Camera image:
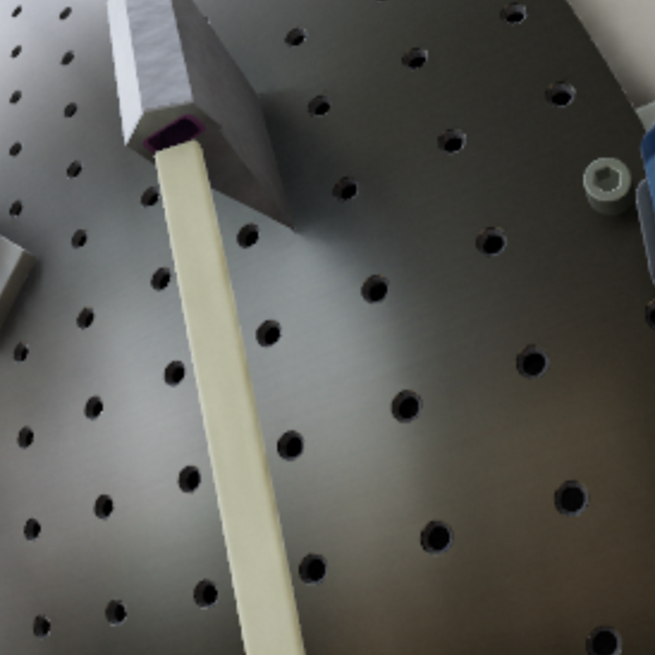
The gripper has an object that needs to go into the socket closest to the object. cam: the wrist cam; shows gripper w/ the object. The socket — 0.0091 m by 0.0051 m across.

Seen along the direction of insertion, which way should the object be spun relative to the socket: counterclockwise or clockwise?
It should be spun counterclockwise.
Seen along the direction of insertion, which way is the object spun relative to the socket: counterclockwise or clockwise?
It's spun clockwise.
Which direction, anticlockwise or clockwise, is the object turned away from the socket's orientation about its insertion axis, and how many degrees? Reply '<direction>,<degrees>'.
clockwise,18.5
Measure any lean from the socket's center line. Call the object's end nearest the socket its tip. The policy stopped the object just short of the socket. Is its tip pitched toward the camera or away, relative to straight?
Its tip is pitched toward the camera.
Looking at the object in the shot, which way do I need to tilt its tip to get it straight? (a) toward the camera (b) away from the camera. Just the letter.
b
